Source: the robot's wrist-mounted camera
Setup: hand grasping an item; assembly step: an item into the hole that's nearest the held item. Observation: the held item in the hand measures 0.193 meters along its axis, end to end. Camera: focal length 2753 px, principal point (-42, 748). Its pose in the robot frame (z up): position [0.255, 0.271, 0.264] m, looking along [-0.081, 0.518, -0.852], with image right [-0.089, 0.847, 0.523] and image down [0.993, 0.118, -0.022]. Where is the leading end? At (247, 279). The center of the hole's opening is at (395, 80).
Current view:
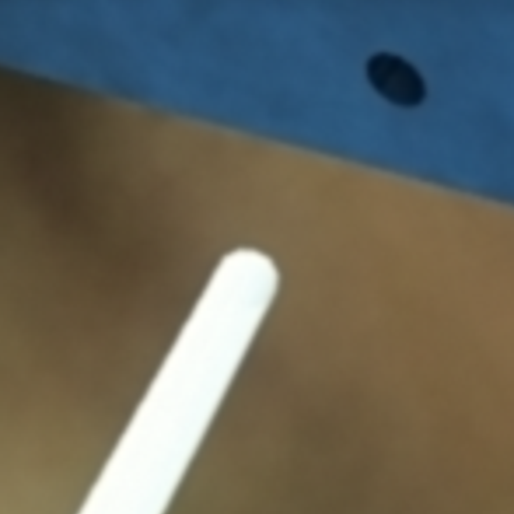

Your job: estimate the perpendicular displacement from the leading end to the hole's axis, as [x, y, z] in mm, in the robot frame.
[-0.3, -0.4, 0.2]
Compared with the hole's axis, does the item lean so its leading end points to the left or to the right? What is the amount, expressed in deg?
4° left
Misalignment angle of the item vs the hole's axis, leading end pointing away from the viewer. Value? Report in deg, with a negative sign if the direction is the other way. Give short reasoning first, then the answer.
If it were straight, the item would be seen about 57° from end-on
It's seen about 24° from end-on
Its tail end leans 57 - 24 = 33° toward the viewer, so its leading end points away from the viewer
So: 33
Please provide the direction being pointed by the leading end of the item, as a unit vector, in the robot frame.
[-0.60, 0.60, -0.53]
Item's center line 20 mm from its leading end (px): (202, 363)
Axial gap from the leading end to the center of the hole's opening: 28.2 mm
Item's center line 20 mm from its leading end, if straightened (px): (133, 427)
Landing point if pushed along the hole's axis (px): (397, 84)
